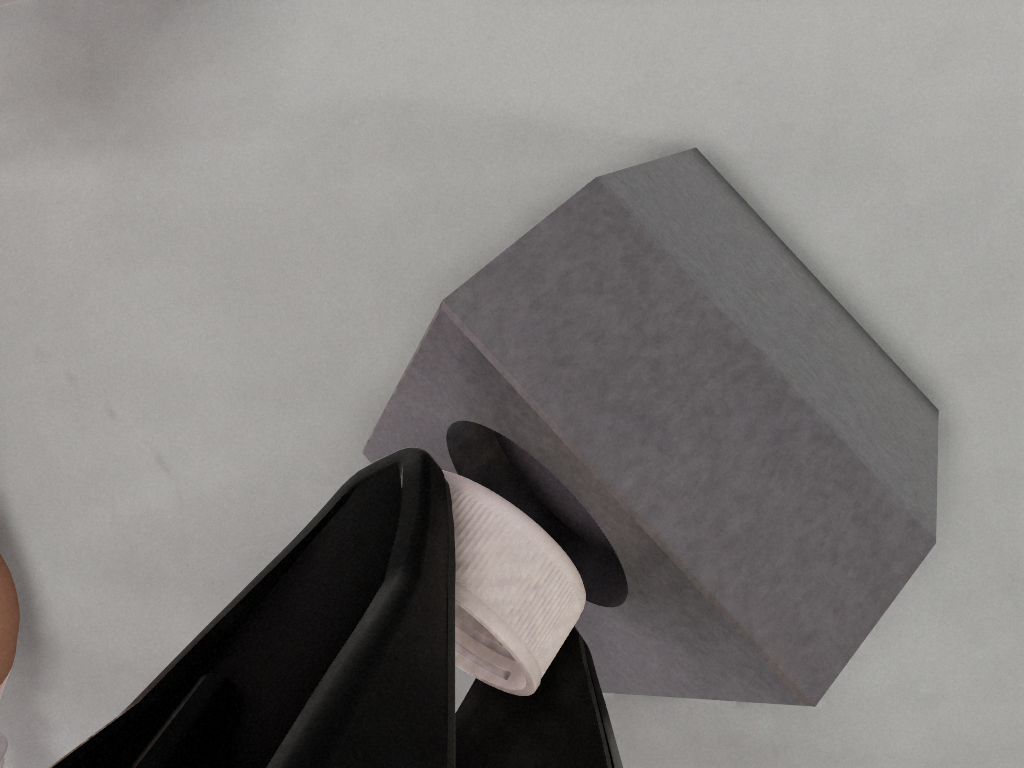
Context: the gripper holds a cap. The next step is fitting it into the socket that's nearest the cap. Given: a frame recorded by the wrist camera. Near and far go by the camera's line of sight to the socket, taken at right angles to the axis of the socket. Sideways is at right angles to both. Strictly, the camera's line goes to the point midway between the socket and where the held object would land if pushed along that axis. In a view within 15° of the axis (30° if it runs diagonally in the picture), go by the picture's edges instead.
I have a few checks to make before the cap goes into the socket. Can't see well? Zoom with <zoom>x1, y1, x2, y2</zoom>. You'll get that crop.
<zoom>380, 330, 730, 680</zoom>
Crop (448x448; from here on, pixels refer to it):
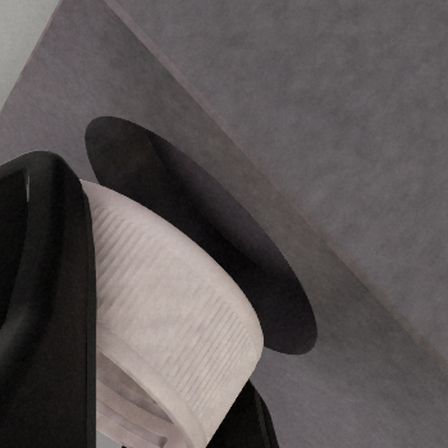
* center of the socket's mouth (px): x=194, y=238
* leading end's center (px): x=150, y=265
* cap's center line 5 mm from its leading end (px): x=123, y=303
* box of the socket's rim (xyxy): [85, 116, 317, 354]
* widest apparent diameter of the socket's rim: 317 px
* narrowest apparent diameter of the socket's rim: 100 px
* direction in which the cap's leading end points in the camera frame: [0.56, -0.69, 0.46]
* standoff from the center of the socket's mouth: 6 mm
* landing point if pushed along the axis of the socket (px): x=189, y=227
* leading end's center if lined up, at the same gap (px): x=156, y=275
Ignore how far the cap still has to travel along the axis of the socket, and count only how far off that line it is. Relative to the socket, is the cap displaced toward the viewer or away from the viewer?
Toward the viewer
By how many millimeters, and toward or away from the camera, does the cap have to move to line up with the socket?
1 mm away from the camera.
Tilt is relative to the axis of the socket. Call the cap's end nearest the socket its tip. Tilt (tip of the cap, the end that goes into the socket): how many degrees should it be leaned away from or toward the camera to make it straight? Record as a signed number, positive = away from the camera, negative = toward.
-3.4°
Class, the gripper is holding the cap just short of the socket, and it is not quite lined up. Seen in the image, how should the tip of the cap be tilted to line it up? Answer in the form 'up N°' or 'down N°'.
down 8.9°
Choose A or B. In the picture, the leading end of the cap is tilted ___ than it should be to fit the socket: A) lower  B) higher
B
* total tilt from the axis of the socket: 9.5°
